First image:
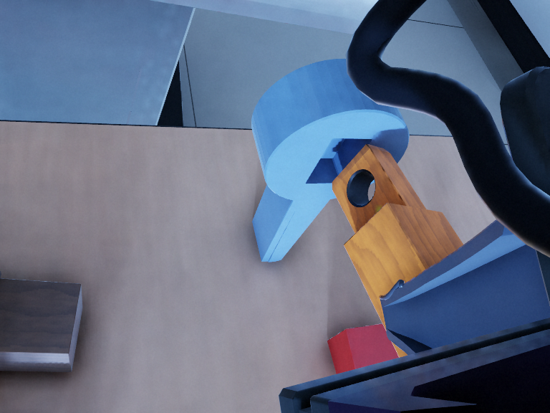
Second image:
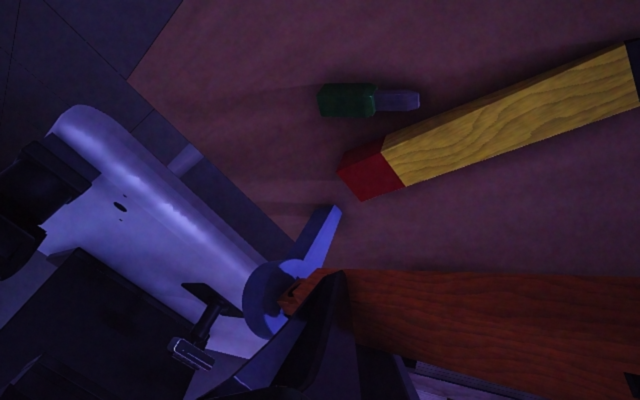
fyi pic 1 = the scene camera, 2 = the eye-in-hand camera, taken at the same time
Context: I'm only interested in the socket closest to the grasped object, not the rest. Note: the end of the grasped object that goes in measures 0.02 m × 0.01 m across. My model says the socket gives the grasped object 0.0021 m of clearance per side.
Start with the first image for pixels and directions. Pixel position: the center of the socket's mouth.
(337, 162)

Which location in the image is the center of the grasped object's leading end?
(356, 165)

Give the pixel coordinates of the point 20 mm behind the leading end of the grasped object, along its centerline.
(384, 212)

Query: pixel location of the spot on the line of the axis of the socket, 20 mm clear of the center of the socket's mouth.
(356, 214)

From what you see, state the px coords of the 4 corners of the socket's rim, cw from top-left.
(332, 138), (372, 139), (341, 182), (305, 183)

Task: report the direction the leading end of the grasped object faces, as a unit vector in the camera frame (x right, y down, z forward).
[-0.32, -0.77, 0.56]

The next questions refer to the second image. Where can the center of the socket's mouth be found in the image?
(296, 299)

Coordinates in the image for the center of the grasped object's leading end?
(291, 295)

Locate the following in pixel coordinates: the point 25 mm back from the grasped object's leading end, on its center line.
(315, 299)

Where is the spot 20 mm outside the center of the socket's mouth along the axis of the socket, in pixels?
(319, 300)

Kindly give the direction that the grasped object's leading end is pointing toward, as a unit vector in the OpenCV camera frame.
[-0.59, 0.15, 0.79]

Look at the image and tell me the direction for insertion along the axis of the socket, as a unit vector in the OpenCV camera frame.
[-0.69, 0.20, 0.69]

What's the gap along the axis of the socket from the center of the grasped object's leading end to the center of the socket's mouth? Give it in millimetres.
1.9 mm

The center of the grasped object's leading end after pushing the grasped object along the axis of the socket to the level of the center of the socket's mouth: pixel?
(289, 295)

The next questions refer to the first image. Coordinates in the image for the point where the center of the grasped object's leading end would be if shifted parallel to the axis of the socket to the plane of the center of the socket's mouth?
(355, 160)

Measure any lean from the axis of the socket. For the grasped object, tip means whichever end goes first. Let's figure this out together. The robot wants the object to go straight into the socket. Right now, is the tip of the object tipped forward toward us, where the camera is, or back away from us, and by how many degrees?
Back away from us, 4 degrees.

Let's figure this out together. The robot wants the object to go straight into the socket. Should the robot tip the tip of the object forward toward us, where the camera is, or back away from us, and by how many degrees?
Forward toward us, 4 degrees.

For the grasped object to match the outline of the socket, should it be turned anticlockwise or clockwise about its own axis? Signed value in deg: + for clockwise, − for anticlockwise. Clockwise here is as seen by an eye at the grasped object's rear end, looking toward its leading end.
-18

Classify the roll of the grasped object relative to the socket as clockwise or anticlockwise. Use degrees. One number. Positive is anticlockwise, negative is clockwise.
-18

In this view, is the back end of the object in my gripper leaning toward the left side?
No

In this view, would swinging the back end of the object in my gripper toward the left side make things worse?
No

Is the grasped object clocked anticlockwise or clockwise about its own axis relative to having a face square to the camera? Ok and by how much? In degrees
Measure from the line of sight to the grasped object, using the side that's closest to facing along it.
Anticlockwise, 30 degrees

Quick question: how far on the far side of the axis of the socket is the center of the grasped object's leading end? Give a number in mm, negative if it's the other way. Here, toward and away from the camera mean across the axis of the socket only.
3.1

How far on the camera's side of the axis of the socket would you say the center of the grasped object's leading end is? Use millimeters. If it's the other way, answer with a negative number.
-3.1

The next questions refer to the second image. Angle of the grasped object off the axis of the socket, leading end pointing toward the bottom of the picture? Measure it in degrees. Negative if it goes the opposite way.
-4

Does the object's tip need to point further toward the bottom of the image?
Yes
